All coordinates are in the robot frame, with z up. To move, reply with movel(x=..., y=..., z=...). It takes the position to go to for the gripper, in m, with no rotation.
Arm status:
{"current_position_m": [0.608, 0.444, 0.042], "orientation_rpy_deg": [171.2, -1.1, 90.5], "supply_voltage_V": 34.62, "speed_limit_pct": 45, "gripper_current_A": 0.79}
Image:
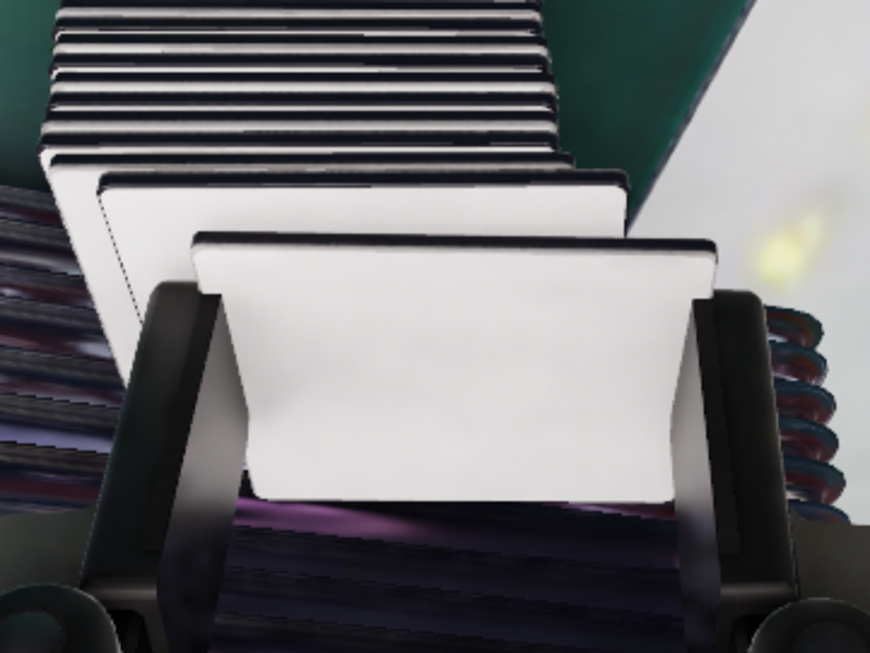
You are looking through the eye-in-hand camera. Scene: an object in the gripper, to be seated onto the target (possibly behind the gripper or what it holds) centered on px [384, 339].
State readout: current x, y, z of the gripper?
[0.608, 0.444, 0.042]
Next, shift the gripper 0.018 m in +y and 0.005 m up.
movel(x=0.608, y=0.462, z=0.047)
